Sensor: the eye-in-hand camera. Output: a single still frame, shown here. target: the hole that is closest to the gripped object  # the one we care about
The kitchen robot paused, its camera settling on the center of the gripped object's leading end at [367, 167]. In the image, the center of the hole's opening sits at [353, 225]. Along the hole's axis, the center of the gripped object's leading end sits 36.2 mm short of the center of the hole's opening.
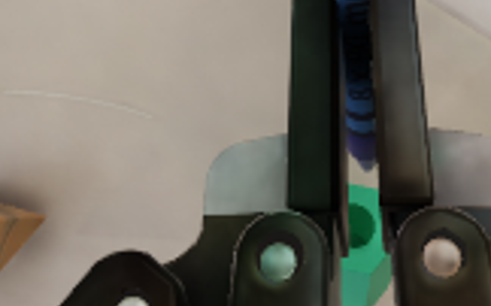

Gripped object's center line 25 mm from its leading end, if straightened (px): [374, 113]

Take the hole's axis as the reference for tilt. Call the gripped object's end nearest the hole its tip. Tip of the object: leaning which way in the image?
Right

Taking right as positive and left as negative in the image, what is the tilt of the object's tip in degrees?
6°

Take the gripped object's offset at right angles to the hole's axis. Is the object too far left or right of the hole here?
right

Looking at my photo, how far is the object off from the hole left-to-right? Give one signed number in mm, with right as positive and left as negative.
+1.7 mm
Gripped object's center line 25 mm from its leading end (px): [362, 100]

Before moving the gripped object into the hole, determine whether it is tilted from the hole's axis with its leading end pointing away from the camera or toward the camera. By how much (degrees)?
5° toward

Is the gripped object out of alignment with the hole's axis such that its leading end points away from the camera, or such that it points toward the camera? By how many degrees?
5° toward
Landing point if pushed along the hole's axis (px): [360, 225]

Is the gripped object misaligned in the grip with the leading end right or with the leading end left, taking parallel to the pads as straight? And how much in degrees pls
0°
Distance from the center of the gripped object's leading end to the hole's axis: 1.7 mm
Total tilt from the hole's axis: 8°
